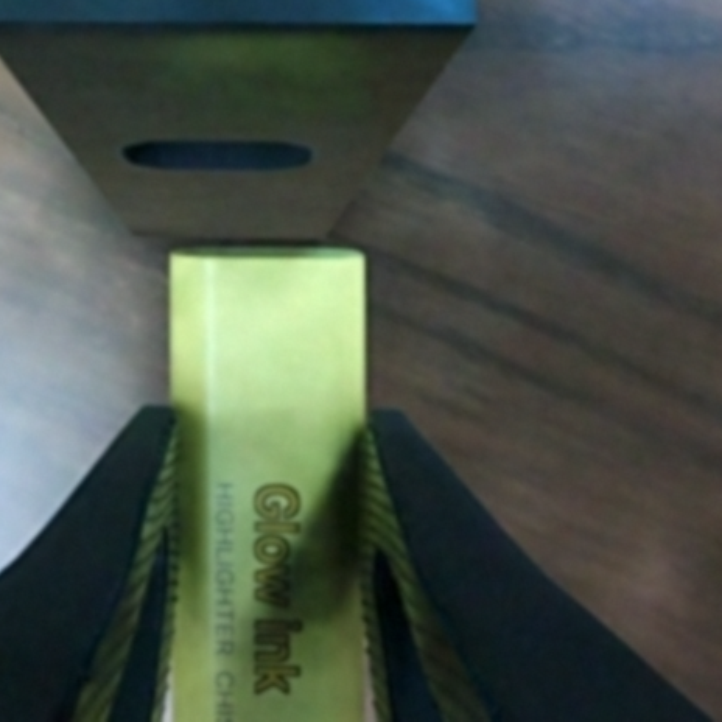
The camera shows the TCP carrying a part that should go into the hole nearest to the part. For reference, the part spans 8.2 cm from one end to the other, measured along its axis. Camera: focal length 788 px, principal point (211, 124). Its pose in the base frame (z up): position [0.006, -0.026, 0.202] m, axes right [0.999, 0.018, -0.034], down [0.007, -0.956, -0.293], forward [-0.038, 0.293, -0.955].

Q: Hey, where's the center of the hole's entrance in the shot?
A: (217, 156)
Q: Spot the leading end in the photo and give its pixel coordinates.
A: (266, 252)
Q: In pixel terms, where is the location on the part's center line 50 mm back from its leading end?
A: (267, 666)
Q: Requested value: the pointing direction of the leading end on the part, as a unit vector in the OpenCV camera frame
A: [0.00, -1.00, 0.07]
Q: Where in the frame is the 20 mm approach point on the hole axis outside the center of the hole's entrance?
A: (214, 302)
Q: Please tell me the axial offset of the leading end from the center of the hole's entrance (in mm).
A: 14.1 mm
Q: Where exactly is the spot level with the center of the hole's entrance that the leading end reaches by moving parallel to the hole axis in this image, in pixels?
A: (266, 144)
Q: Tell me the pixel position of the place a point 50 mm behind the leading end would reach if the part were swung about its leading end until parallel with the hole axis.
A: (267, 717)
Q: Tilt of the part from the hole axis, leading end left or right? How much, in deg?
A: 0°
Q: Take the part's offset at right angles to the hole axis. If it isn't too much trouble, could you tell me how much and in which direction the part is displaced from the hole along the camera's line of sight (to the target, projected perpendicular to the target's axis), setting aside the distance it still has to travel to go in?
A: 6.6 mm toward the camera
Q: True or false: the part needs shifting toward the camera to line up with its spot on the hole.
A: False
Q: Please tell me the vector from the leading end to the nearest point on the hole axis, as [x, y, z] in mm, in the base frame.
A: [-6.6, 0.0, -6.6]
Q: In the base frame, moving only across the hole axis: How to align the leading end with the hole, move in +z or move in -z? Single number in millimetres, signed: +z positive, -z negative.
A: -6.6
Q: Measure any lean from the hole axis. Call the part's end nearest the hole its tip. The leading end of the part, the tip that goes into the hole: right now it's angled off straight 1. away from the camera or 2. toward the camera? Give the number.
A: 2
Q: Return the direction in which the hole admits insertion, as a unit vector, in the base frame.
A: [0.00, 1.00, 0.00]
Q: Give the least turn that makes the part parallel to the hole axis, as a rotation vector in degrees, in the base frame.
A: [-13, 0, 0]
